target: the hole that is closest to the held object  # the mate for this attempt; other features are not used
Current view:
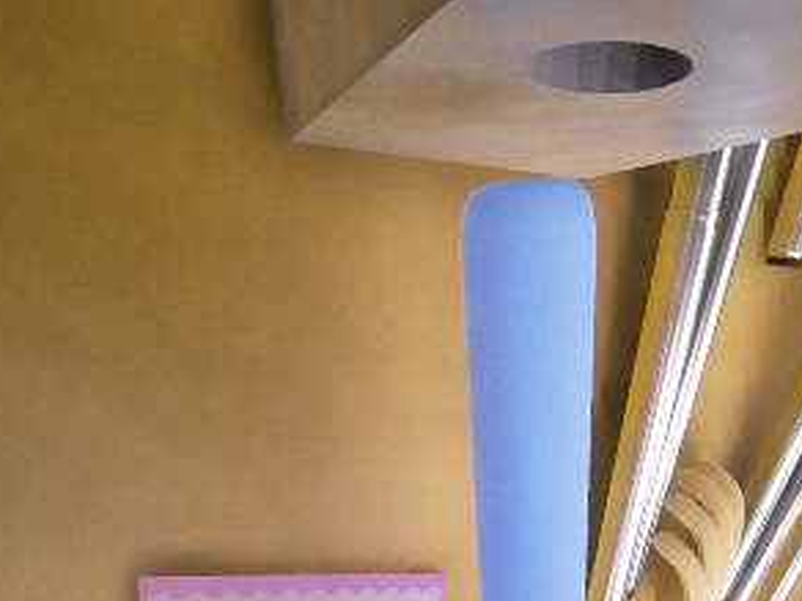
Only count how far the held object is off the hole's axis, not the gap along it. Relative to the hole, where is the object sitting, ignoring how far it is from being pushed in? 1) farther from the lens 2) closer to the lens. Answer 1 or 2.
1

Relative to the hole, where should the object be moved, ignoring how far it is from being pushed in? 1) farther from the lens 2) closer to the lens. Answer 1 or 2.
2

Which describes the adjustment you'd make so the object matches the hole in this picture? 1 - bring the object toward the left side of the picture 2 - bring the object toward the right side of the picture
2

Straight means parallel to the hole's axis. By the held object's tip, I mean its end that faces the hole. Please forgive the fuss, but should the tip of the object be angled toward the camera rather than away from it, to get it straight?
Yes

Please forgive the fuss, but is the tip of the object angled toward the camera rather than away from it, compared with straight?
No

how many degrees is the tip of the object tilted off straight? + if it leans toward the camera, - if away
-4°

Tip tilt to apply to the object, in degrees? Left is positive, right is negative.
-5°
